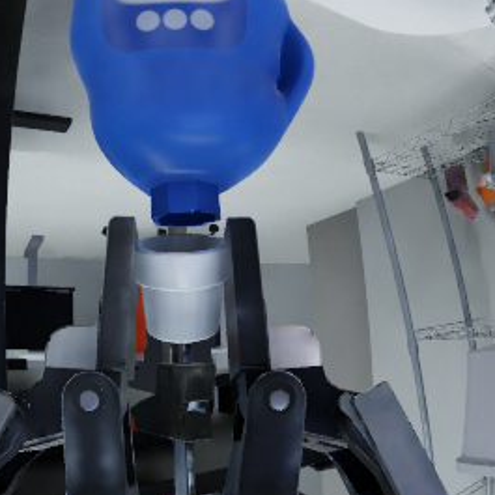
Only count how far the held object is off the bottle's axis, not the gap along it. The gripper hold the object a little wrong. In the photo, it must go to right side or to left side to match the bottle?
Right side
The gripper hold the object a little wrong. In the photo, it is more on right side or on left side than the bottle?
Left side
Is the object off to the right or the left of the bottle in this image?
The left
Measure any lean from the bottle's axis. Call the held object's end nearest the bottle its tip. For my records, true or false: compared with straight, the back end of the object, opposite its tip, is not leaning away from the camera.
False
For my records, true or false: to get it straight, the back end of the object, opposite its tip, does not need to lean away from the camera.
True
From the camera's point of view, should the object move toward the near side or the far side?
Toward the far side.
